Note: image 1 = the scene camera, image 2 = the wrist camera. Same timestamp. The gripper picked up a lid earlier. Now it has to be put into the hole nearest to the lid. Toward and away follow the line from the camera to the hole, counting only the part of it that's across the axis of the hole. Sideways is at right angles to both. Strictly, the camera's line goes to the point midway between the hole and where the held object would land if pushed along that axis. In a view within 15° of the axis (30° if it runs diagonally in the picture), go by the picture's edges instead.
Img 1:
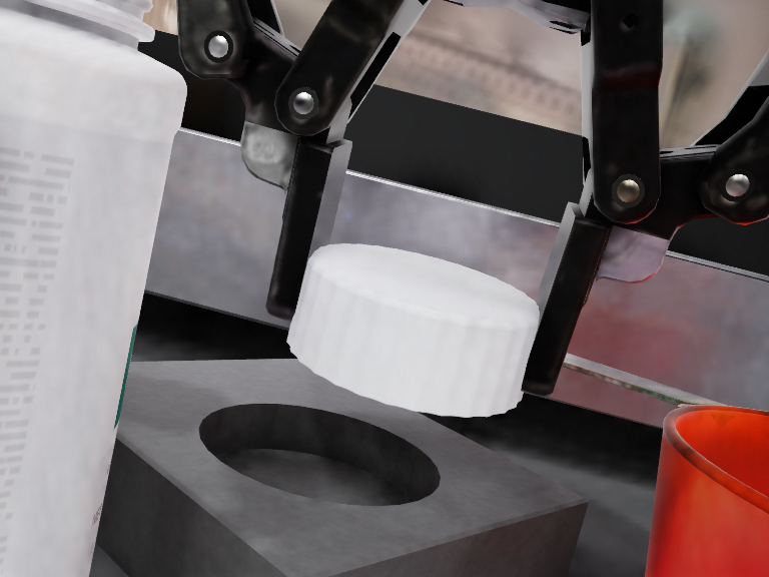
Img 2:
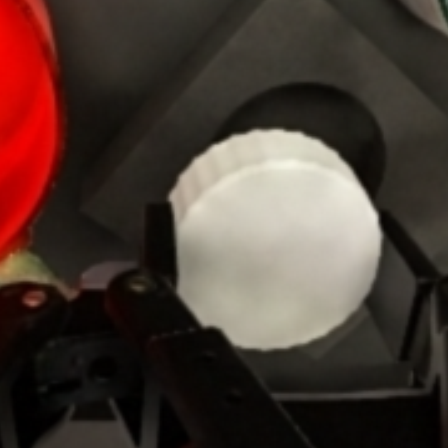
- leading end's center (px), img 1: (404, 363)
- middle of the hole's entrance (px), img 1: (321, 448)
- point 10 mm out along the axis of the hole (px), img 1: (332, 404)
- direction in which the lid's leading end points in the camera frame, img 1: [-0.24, 0.94, 0.24]
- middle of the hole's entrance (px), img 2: (297, 170)
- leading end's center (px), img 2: (265, 225)
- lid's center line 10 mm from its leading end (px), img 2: (272, 245)
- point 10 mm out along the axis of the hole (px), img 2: (305, 188)
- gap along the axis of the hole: 21.7 mm
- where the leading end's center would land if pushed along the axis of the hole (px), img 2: (251, 183)
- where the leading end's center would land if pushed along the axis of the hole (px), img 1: (381, 457)
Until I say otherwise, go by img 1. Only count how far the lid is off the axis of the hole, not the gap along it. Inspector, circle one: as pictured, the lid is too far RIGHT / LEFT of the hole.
Right
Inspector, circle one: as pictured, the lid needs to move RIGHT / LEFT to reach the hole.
Left
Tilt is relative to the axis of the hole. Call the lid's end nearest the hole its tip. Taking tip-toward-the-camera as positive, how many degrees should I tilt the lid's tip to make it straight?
5.4 degrees
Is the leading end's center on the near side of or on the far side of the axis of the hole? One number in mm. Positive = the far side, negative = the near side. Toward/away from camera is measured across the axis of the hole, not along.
3.4
